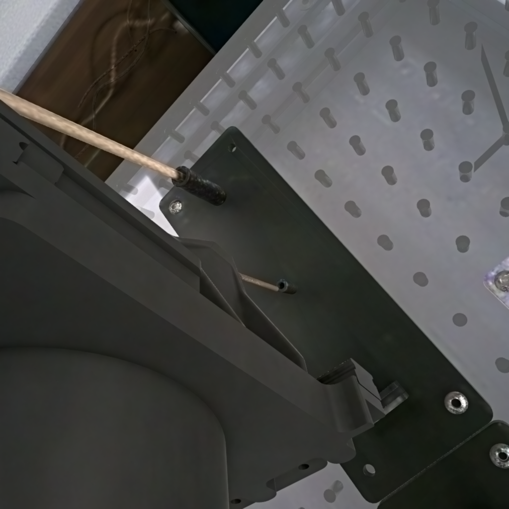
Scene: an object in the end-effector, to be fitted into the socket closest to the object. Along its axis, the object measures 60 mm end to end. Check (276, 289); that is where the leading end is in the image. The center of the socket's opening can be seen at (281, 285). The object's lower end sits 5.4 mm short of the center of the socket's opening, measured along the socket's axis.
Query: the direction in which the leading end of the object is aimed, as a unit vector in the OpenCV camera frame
[0.52, 0.24, 0.82]
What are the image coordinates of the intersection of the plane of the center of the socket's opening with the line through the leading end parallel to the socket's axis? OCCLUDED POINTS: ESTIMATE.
(281, 289)
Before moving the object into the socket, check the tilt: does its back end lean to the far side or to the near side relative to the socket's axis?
far side
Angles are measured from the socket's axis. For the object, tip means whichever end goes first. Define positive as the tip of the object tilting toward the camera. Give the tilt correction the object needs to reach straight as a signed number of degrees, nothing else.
-7
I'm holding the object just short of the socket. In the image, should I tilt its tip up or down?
Up
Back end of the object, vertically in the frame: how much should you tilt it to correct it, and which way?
4°, down
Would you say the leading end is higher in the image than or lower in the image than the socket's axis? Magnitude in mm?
lower, 2.1 mm
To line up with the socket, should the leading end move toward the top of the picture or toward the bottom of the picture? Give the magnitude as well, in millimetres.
up, 2.1 mm
